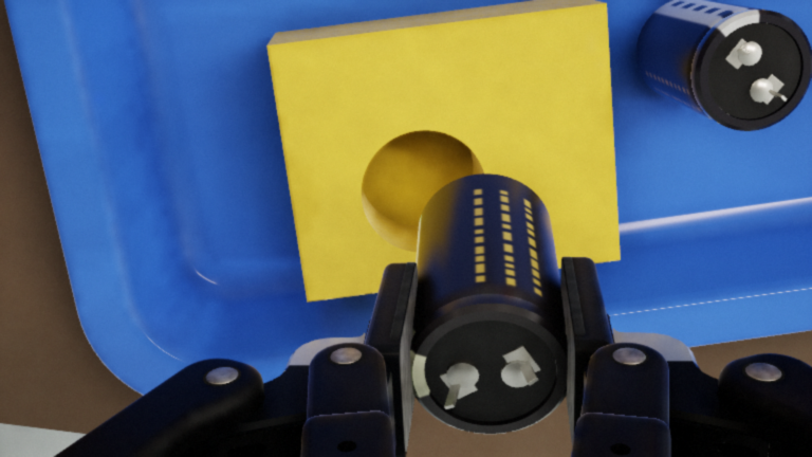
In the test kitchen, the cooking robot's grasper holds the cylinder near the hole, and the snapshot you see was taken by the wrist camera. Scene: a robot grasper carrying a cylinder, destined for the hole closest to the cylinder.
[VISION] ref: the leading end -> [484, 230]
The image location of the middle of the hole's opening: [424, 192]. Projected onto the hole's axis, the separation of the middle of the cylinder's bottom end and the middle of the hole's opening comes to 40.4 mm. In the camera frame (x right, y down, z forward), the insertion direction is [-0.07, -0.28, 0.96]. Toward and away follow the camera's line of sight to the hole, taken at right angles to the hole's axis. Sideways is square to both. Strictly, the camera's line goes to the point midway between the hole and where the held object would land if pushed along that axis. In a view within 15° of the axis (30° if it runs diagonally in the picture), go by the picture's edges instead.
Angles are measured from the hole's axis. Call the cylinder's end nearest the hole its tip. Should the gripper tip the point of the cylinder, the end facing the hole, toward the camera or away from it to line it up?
Away from it
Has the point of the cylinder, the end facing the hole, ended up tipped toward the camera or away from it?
Toward the camera
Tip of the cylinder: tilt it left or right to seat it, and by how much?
Left by 12°
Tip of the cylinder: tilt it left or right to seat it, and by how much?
Left by 12°
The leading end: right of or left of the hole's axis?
Right
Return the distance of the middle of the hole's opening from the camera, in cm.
25.7 cm
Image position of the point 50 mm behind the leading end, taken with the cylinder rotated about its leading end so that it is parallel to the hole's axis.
[525, 310]
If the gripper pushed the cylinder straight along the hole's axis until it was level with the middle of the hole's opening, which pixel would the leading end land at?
[462, 187]
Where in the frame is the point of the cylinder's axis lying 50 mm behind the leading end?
[489, 368]
